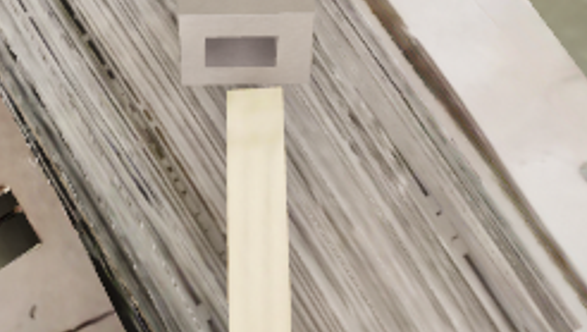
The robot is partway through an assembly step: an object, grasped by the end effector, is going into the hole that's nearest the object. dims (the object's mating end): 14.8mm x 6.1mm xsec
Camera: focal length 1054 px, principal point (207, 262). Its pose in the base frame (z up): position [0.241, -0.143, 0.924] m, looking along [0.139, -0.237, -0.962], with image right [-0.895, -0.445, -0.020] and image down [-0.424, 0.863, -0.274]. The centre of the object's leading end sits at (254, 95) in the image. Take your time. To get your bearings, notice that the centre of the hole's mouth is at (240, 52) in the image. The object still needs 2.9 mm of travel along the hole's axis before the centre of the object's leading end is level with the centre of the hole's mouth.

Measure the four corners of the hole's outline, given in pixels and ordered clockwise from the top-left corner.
(203, 37), (278, 36), (276, 66), (204, 67)

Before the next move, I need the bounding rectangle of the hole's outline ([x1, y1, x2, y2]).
[203, 36, 278, 67]

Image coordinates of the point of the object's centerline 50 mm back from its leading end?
(257, 268)

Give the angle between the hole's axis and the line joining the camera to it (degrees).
41°

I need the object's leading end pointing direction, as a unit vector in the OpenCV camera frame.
[0.00, -0.90, 0.43]

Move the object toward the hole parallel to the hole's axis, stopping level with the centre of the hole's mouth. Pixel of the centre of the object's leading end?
(254, 87)

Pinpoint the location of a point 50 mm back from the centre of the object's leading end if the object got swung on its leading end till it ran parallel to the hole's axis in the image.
(259, 244)

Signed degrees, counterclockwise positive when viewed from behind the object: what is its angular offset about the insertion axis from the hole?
+7

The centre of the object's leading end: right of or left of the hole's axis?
Right

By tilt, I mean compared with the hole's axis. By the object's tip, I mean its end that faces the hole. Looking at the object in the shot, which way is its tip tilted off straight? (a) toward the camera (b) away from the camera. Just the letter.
a

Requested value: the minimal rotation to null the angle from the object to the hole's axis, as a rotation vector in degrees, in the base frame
[11, 5, 0]

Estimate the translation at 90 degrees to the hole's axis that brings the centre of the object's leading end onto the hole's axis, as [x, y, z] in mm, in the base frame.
[5.3, -2.4, 11.2]

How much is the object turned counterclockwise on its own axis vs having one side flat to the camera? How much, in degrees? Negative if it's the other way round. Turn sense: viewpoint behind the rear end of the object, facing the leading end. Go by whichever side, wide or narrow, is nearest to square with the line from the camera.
5

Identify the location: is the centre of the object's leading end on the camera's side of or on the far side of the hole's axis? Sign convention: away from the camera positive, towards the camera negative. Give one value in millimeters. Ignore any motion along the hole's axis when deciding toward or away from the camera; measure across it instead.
12.2

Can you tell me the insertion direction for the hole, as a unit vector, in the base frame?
[0.42, -0.83, -0.37]

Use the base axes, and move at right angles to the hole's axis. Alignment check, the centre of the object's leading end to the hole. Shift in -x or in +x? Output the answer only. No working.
+x
